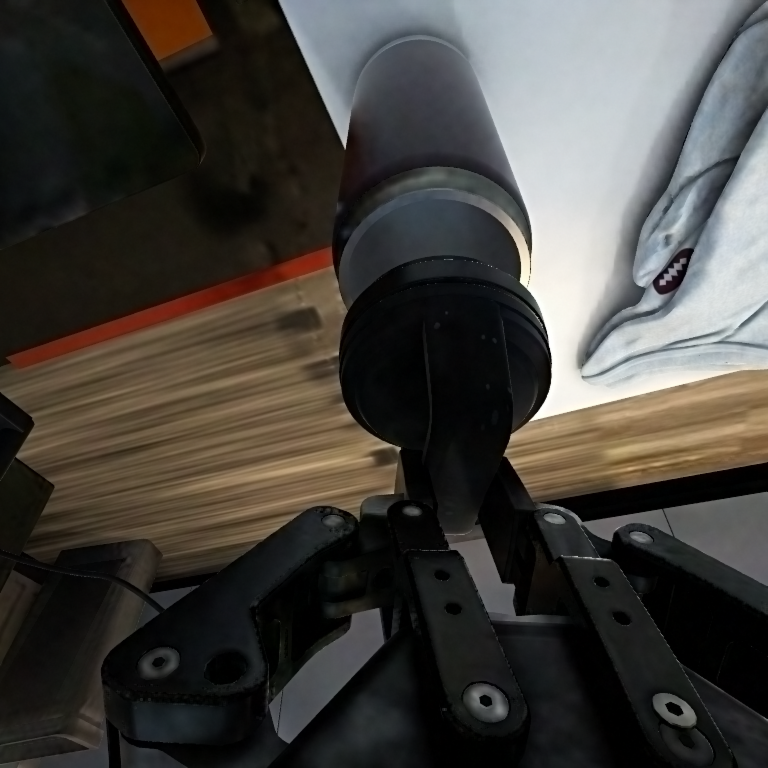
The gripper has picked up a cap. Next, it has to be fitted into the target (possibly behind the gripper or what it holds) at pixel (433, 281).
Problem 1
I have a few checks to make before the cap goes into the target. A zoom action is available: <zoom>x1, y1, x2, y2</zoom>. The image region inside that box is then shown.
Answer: <zoom>180, 100, 650, 570</zoom>
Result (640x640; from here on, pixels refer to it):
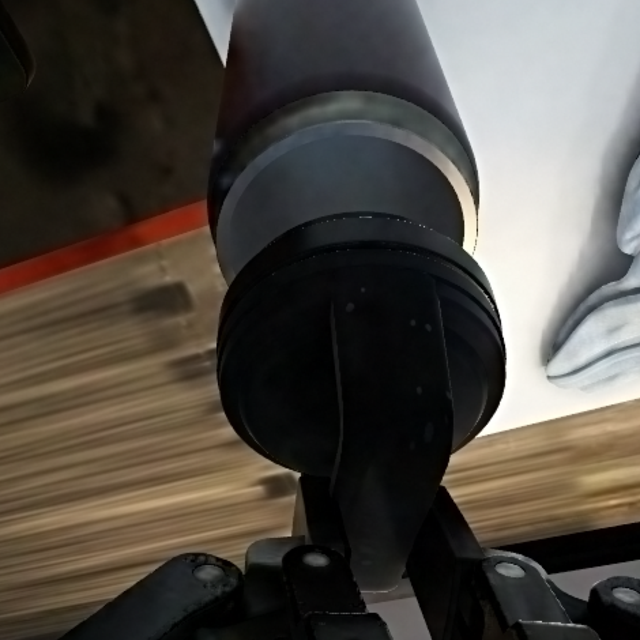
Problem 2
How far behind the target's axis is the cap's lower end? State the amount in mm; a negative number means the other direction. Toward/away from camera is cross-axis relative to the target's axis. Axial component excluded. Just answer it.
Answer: 11
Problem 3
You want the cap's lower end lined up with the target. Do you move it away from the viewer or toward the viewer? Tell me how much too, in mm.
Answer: 11 mm toward
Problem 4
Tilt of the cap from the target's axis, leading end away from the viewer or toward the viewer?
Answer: toward
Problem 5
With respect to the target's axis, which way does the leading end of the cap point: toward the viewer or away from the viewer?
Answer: toward
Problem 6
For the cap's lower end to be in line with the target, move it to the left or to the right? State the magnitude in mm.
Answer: 0 mm
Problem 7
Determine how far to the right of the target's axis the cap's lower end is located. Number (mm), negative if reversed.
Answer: 0
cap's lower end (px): (353, 313)
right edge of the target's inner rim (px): (465, 232)
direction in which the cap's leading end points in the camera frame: [0.01, -0.73, 0.68]
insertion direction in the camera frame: [0.01, -0.70, 0.71]
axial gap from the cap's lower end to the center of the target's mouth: 19 mm
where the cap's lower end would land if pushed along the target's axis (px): (349, 274)
